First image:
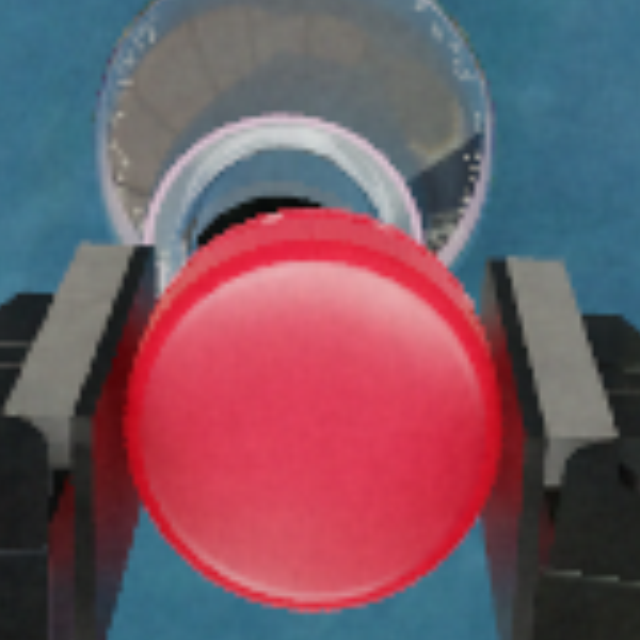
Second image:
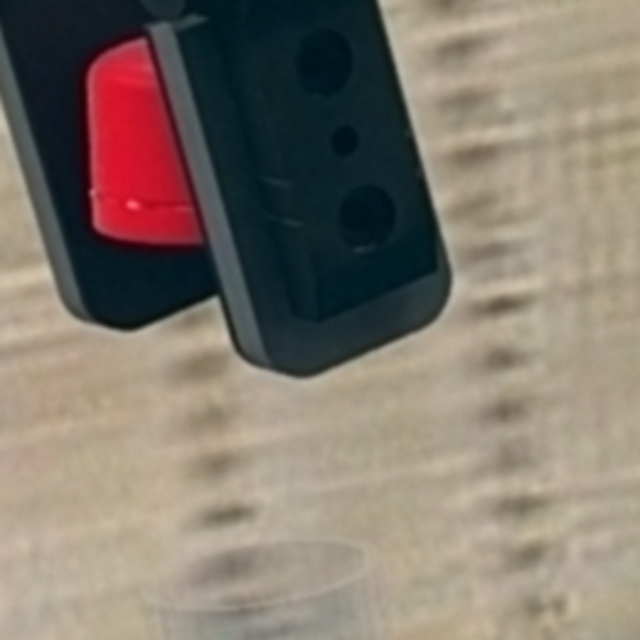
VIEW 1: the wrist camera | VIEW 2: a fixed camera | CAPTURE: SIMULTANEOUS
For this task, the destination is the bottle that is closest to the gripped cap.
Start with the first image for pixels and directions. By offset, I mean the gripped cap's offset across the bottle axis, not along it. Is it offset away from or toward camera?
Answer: Toward
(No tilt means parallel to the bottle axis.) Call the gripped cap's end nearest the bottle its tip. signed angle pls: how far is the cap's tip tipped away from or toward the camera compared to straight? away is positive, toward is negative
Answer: +6°
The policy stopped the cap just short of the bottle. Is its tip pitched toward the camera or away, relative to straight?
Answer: Its tip is pitched away from the camera.
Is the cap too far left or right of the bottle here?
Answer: right
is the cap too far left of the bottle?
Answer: no
